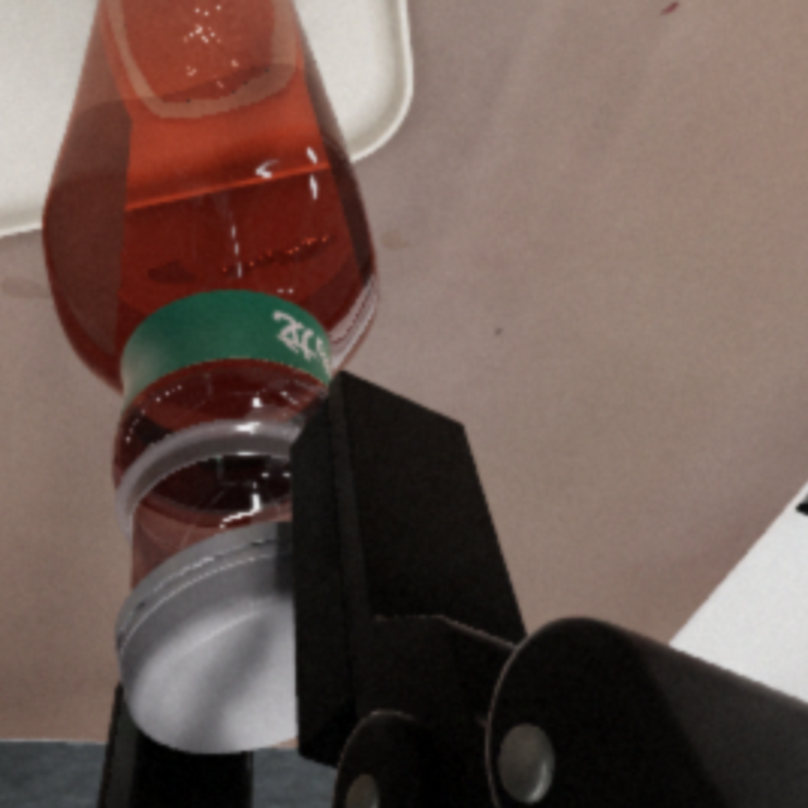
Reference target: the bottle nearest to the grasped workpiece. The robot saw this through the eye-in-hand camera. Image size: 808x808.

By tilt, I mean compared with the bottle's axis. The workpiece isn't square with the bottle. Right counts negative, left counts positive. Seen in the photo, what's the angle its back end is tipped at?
-10.0°

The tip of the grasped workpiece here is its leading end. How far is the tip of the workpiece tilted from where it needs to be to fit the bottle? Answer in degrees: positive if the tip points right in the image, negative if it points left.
-10.0°

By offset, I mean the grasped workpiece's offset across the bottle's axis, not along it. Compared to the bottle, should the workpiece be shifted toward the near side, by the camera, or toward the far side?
Toward the far side, 3.3 mm.
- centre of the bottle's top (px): (243, 581)
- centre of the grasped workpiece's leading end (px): (249, 608)
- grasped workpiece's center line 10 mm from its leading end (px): (266, 671)
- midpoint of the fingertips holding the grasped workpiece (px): (269, 555)
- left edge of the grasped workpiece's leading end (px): (114, 643)
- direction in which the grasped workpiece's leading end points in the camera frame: [-0.25, -0.58, 0.77]
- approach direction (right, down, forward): [-0.08, -0.59, 0.80]
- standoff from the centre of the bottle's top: 7.1 mm
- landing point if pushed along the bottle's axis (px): (246, 568)
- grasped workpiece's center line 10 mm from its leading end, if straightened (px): (254, 673)
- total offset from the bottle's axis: 3.4 mm
